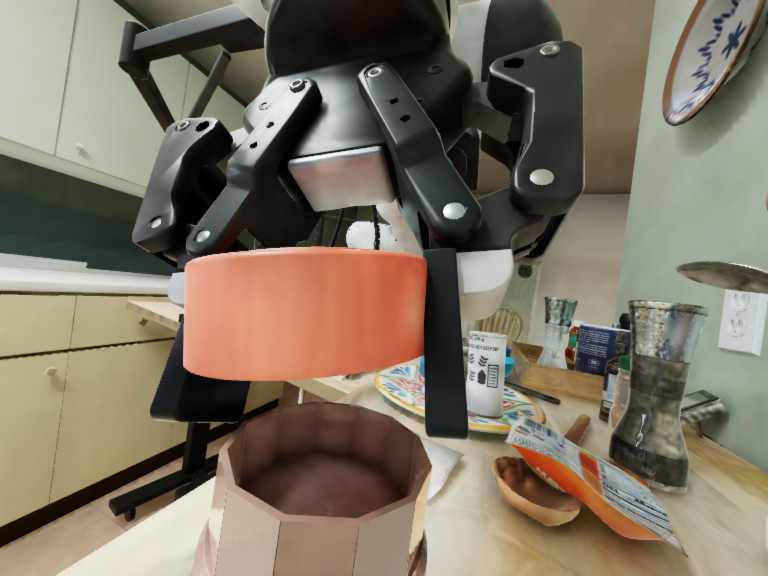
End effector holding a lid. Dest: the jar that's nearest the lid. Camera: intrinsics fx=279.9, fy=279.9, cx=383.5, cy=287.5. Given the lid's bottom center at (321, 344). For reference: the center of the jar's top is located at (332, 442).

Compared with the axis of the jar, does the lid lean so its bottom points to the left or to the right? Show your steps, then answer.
Bottom at (321, 344)
20 mm back along its center line: (318, 263)
If it were straight, that would be at (332, 264)
The difference has a component of 14.2 px to the left
At about 4.15 px/mm, that's 14.2 / 4.15 = 3.4 mm
Its top leans asin(3.4 / 20) = 10° that way, so its bottom points to the right
Final answer: Right
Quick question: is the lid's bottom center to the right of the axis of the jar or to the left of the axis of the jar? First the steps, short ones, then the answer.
Bottom at (321, 344), jar at (332, 442)
Gap along the axis ≈ 23.6 mm
Pushed straight on, it lands at (307, 440)
Its miss has a component of 24.8 px to the left
Scale that way ≈ 4.13 px/mm
Offset = 24.8 / 4.13 = 6.0 mm
Final answer: Left
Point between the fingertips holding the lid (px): (307, 444)
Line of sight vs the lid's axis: 80°
